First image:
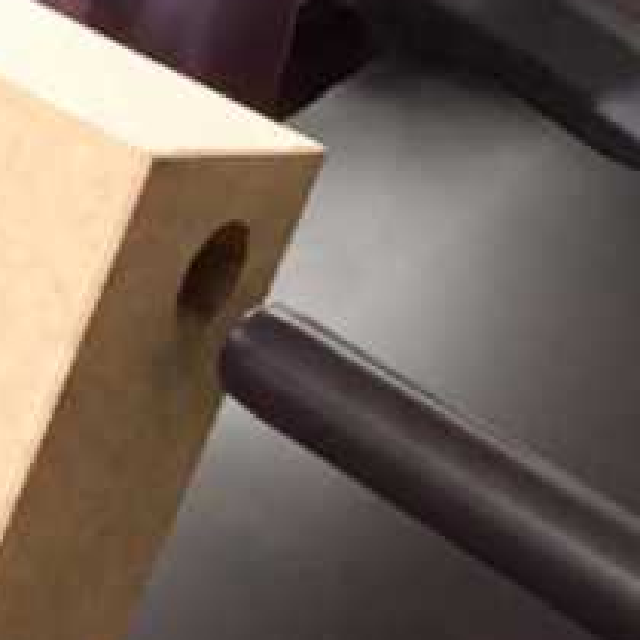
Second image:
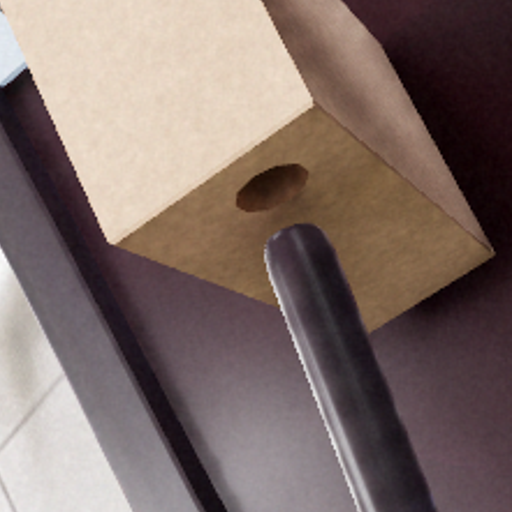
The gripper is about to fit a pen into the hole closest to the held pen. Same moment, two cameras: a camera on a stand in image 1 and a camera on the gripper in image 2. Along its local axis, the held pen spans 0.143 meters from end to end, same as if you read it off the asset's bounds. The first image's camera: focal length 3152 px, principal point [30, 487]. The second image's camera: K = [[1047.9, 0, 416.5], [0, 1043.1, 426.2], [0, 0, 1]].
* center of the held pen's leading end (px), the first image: [246, 343]
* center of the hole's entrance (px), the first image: [212, 277]
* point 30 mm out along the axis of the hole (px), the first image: [544, 454]
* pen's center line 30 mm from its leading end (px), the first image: [561, 542]
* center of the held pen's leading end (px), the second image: [291, 235]
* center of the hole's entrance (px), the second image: [272, 188]
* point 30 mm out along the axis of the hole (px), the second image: [376, 396]
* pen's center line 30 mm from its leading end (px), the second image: [376, 454]
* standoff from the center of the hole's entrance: 5.4 mm
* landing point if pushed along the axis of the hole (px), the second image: [274, 201]
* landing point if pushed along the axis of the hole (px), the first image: [189, 313]

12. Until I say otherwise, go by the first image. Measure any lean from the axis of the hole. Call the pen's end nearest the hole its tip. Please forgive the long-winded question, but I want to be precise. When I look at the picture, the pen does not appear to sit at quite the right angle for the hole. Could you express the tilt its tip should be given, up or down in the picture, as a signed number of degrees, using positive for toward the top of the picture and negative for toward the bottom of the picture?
-3°

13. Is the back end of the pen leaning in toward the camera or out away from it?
toward

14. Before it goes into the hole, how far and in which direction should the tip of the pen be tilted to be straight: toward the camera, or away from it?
5° toward the camera

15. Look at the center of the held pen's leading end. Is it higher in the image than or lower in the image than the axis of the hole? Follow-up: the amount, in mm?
lower, 3.2 mm

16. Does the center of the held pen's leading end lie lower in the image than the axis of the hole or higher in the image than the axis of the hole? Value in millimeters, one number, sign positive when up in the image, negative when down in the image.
-3.2
